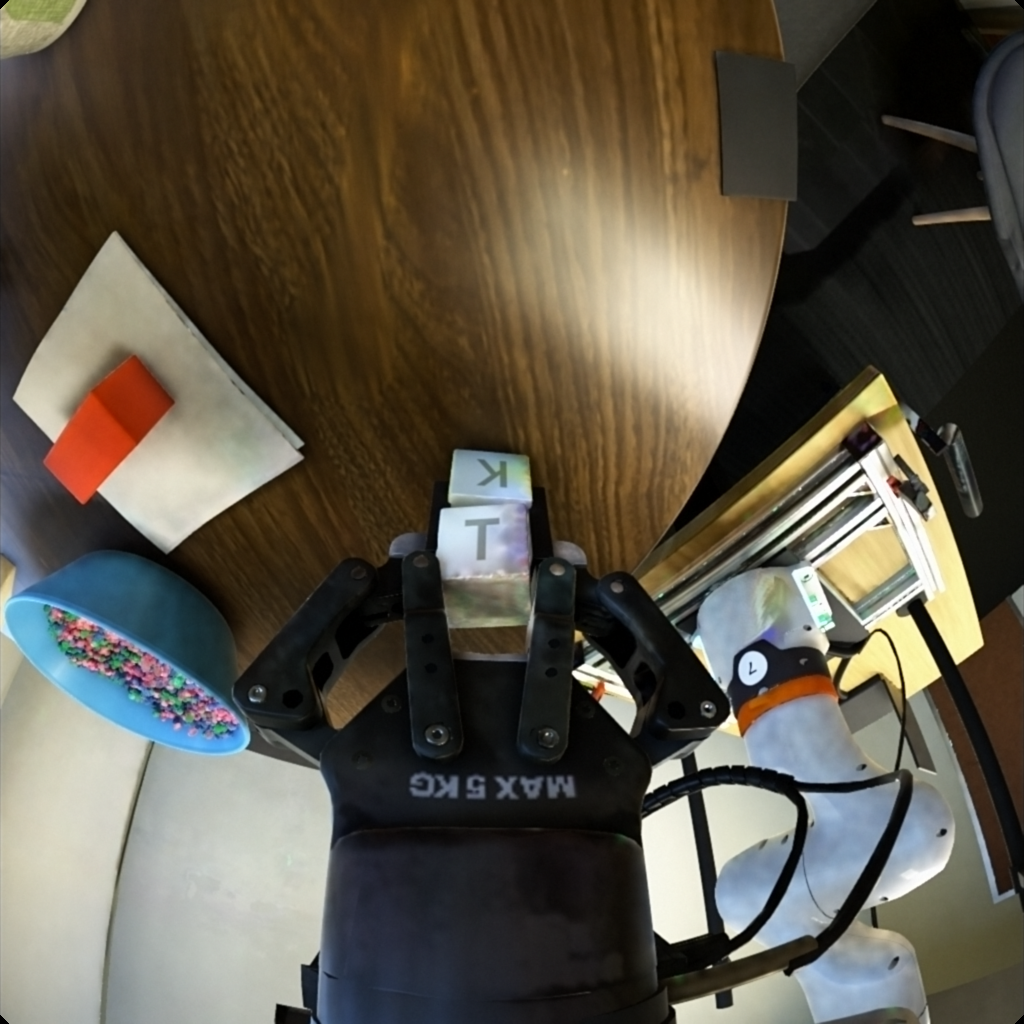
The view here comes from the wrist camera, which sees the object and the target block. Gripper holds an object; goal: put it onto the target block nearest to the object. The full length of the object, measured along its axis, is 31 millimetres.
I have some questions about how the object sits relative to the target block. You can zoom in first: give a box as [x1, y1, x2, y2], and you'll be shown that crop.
[390, 450, 570, 630]
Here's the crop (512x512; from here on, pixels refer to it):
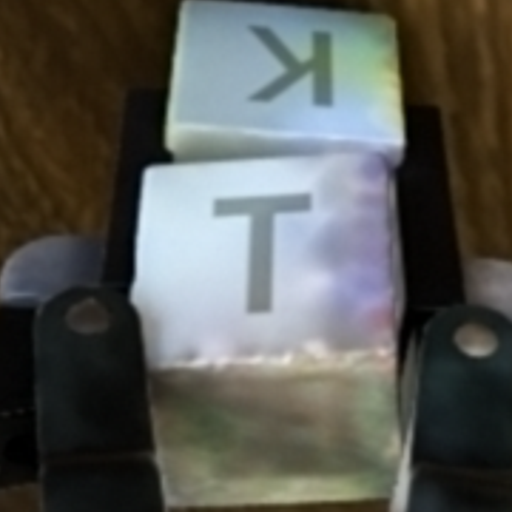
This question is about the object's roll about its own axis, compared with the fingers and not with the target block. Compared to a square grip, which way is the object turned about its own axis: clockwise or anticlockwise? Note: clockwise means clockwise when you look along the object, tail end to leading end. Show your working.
Across its leading end, its midline runs from (162, 242) to (392, 230)
Square in the fingers, that would run from (160, 229) to (391, 244)
So it's rolled about 10° anticlockwise
Answer: Anticlockwise
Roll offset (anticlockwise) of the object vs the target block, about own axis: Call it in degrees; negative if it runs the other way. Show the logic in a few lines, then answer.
Across its leading end, its midline runs from (162, 242) to (392, 230)
Matched to the target block, that would run from (160, 228) to (391, 244)
So it's rolled about 10° anticlockwise
Answer: 10
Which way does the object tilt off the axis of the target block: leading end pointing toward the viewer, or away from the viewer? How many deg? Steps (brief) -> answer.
If it were straight, the object would be seen about 44° from end-on
It's seen about 48° from end-on
Its tail end leans 48 - 44 = 4° away from the viewer, so its leading end points toward the viewer
Answer: Toward, 4°
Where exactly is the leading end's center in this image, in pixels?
(276, 236)
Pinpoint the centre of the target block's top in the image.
(276, 221)
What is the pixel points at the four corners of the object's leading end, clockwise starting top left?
(142, 161), (387, 147), (397, 304), (179, 315)
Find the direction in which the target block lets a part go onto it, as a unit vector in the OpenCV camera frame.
[-0.02, -0.67, 0.75]
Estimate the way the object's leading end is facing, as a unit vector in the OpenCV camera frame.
[-0.01, -0.72, 0.70]
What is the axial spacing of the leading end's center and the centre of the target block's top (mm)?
3.0 mm
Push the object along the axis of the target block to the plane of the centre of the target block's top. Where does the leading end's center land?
(277, 220)
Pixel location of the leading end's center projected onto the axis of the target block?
(276, 237)
